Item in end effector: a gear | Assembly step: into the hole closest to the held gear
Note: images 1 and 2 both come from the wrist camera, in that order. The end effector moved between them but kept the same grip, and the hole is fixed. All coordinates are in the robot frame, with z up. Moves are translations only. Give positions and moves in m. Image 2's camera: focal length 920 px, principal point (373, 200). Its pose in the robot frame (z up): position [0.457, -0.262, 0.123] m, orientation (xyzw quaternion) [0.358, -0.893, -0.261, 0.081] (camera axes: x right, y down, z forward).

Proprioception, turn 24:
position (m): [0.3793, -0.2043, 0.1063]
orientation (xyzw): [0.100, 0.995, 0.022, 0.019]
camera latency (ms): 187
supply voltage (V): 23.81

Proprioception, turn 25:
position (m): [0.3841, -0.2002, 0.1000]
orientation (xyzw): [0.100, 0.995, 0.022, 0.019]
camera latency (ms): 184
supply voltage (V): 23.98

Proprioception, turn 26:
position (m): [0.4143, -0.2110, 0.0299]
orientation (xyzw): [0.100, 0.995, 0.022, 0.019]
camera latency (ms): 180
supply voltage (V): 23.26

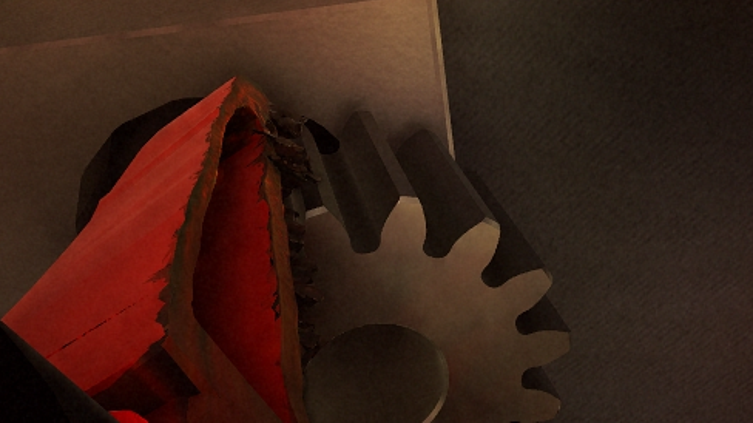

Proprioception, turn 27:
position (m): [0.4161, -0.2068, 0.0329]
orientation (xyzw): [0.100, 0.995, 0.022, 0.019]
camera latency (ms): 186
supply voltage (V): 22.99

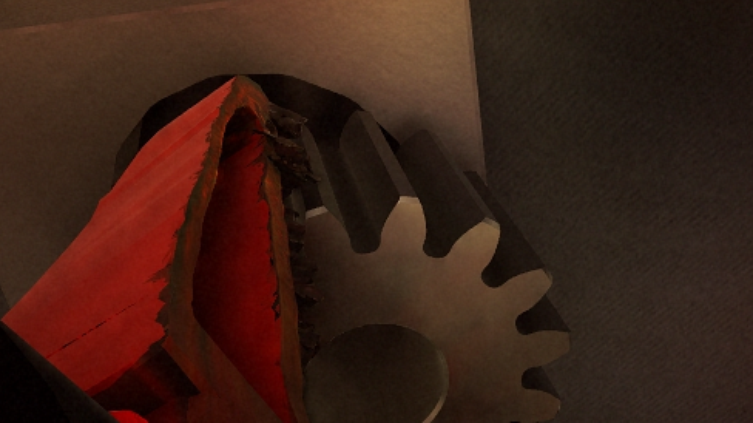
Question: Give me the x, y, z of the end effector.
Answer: [0.4161, -0.2068, 0.0329]

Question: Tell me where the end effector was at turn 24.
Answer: [0.3793, -0.2043, 0.1063]

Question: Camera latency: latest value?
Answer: 186 ms
